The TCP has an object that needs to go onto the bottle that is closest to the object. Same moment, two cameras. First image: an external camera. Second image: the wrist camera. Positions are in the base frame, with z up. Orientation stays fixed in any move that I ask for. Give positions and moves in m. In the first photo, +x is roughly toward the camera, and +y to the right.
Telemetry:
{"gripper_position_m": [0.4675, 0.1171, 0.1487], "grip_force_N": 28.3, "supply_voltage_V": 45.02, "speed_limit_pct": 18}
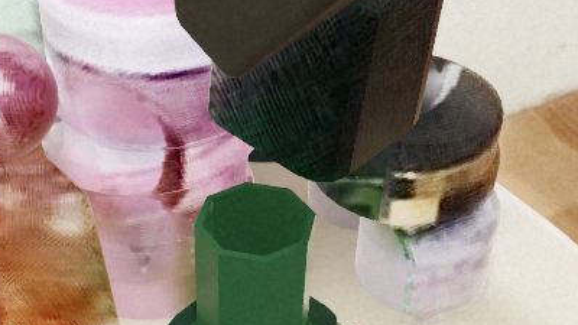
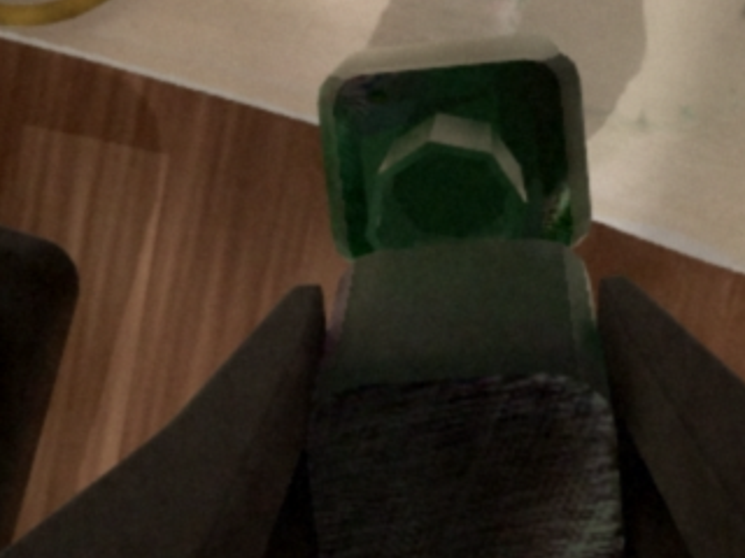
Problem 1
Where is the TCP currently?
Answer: [0.4675, 0.1171, 0.1487]
